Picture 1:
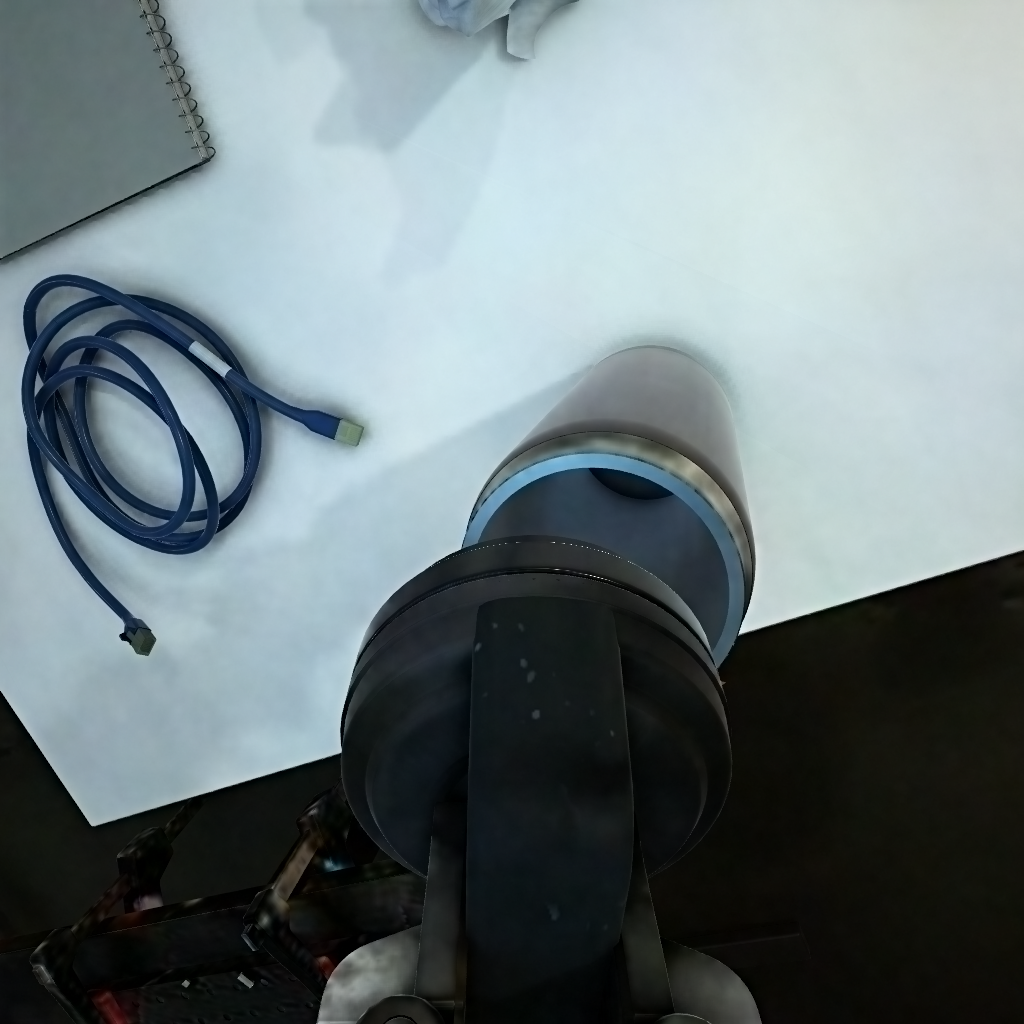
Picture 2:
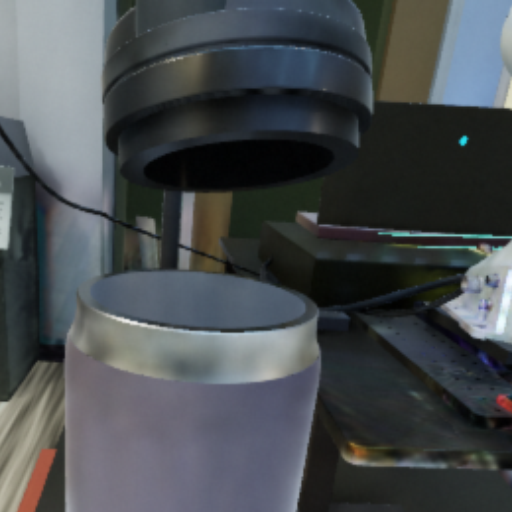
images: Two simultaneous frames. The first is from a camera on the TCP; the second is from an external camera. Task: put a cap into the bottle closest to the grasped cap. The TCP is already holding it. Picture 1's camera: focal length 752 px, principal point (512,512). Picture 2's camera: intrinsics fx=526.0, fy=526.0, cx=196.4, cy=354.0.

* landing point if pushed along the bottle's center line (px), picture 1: (563,591)
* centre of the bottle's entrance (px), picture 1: (595,592)
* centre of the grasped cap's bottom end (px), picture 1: (533,665)
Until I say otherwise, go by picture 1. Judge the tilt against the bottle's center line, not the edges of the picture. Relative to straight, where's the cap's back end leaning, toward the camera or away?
It's leaning away from the camera.
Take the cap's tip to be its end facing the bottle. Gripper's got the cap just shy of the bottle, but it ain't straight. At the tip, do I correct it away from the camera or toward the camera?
Away
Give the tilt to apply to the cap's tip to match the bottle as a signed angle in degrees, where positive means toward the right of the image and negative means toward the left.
+15°
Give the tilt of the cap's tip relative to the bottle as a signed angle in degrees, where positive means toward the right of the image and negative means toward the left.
-15°
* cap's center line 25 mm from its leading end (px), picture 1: (534,751)
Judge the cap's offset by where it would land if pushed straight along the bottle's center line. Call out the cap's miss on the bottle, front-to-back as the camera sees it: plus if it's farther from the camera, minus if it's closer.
+3.3 mm
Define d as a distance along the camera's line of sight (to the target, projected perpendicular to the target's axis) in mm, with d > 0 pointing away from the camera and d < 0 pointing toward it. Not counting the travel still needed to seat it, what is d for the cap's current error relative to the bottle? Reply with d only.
3.3
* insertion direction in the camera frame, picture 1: [0.23, -0.32, 0.92]
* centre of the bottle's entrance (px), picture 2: (198,294)
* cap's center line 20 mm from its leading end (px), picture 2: (234,98)
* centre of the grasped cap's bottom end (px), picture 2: (237,168)
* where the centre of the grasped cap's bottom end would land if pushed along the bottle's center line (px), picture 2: (224,298)
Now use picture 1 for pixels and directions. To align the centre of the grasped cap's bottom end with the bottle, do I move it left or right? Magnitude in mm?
right, 8.1 mm
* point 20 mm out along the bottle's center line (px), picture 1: (584,625)
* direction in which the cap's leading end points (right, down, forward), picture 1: [0.01, -0.50, 0.86]
